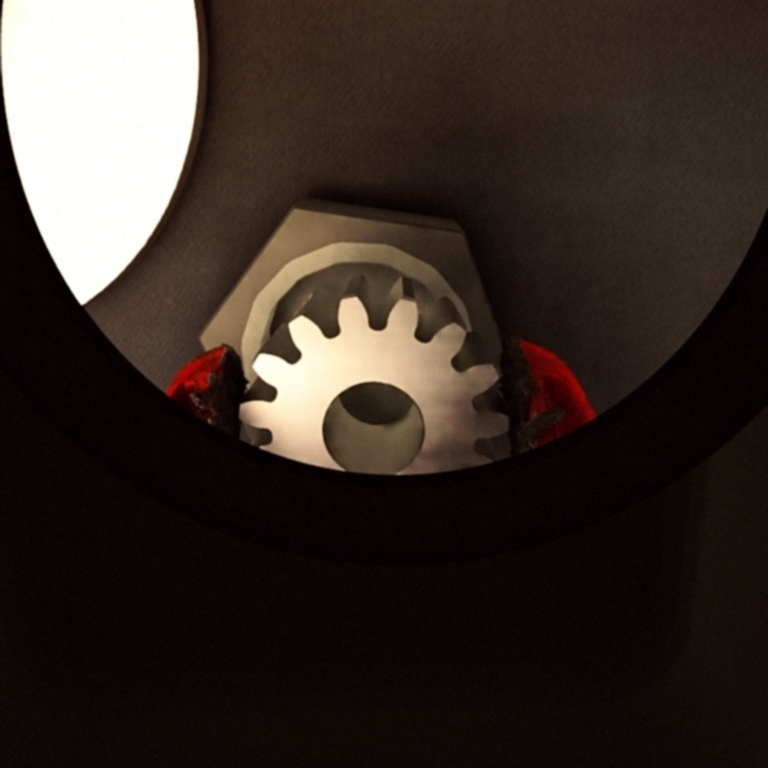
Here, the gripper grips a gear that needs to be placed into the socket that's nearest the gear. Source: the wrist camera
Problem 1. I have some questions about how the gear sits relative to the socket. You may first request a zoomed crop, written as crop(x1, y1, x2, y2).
crop(190, 180, 600, 590)
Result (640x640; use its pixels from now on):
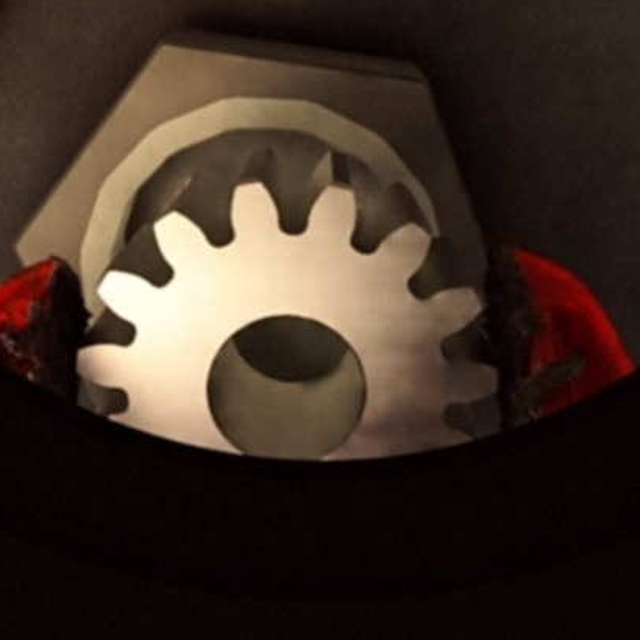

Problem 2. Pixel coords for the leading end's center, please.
[292, 322]

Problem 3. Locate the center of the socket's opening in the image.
[263, 280]

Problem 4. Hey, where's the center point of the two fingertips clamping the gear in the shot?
[289, 299]

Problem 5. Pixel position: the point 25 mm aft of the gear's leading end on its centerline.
[286, 390]

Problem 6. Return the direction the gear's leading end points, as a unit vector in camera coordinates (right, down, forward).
[0.01, -0.27, 0.96]

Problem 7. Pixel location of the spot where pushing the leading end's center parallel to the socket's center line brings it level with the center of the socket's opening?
[292, 268]

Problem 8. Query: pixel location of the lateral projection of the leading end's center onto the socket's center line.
[259, 336]

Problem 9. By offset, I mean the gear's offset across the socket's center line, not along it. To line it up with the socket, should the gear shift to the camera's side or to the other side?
the other side

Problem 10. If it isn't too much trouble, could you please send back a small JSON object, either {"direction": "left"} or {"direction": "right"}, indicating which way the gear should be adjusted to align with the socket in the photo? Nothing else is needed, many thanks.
{"direction": "left"}

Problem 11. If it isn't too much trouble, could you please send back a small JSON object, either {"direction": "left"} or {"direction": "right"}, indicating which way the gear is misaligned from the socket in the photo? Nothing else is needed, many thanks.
{"direction": "right"}

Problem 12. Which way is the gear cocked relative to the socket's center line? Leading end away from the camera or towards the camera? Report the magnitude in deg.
Away, 4°
